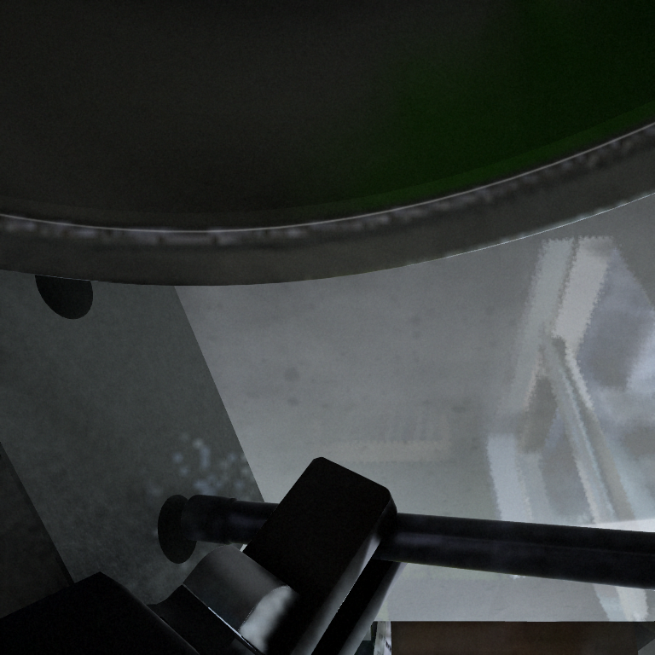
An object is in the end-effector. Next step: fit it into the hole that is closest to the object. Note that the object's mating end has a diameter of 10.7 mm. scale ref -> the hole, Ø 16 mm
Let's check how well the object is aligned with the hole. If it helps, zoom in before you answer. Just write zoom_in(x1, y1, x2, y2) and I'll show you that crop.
zoom_in(110, 420, 290, 600)
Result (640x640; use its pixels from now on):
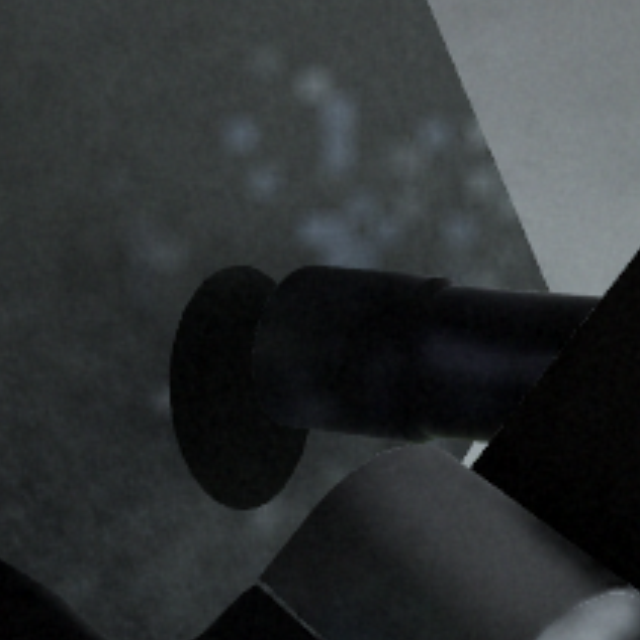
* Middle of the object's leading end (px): [296, 343]
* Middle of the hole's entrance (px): [244, 384]
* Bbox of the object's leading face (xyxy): [249, 264, 341, 425]
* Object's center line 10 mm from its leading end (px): [419, 356]
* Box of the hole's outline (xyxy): [169, 265, 312, 510]
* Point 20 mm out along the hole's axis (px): [498, 339]
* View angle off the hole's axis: 54°
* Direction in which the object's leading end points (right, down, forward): [-0.93, 0.04, 0.37]
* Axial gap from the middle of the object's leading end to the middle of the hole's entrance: 3 mm
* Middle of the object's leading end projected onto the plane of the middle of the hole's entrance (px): [262, 350]

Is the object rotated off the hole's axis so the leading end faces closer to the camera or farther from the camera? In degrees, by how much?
Farther, 1°

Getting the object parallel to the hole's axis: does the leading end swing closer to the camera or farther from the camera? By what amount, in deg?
Closer, 1°

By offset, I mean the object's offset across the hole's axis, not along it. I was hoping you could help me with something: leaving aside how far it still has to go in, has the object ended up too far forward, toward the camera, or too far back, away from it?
back

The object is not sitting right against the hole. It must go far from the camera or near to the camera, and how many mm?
Near to the camera, by 2 mm.

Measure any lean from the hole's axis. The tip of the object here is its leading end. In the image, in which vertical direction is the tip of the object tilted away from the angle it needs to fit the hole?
Up
